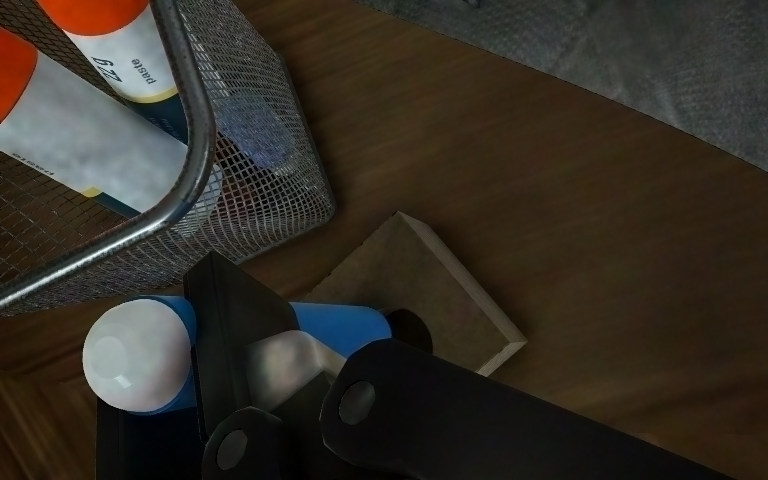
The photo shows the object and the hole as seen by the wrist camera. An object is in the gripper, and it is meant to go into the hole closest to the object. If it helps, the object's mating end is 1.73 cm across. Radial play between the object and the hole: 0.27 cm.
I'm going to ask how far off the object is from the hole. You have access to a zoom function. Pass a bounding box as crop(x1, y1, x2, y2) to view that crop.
crop(280, 260, 490, 470)
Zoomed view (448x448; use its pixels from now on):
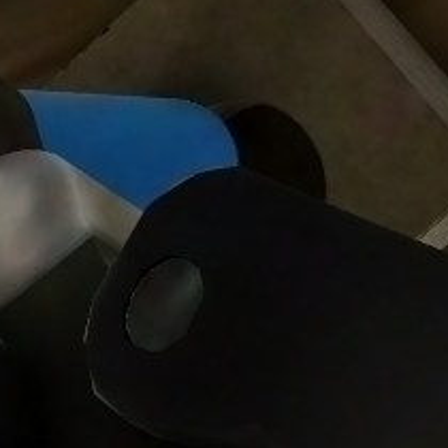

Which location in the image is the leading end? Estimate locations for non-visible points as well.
[175, 166]

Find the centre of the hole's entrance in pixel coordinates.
[240, 188]

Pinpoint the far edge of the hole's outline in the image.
[157, 192]

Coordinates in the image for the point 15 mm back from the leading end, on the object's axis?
[132, 169]

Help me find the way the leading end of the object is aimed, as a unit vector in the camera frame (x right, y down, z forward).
[0.32, 0.09, 0.94]

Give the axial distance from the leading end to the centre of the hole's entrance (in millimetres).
4.1

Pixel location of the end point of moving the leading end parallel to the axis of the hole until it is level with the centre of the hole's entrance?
[186, 165]

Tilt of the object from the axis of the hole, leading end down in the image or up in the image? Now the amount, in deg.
1° up

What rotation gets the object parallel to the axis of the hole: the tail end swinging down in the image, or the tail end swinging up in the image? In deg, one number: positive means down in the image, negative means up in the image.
-1

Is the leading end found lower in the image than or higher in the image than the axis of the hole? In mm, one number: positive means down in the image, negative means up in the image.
-3.3

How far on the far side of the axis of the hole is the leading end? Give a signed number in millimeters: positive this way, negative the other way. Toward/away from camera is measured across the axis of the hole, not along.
7.2

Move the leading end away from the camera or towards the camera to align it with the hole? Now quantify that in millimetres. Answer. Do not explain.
7.2 mm towards
